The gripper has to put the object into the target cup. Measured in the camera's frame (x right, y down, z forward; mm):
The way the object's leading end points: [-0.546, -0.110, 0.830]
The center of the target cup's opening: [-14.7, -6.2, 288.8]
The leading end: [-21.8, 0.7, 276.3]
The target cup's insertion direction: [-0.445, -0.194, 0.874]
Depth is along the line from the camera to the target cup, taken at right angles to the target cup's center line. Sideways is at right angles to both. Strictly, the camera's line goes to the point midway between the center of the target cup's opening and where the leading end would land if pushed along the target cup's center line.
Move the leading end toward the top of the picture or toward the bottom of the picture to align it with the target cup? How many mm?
Up, 9.6 mm
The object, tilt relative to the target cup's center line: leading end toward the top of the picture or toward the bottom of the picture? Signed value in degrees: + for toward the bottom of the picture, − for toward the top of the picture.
6.9
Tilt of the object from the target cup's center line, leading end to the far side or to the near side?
Near side
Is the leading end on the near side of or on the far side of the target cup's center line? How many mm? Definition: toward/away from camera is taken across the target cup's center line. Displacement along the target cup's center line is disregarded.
Near side, 9.0 mm
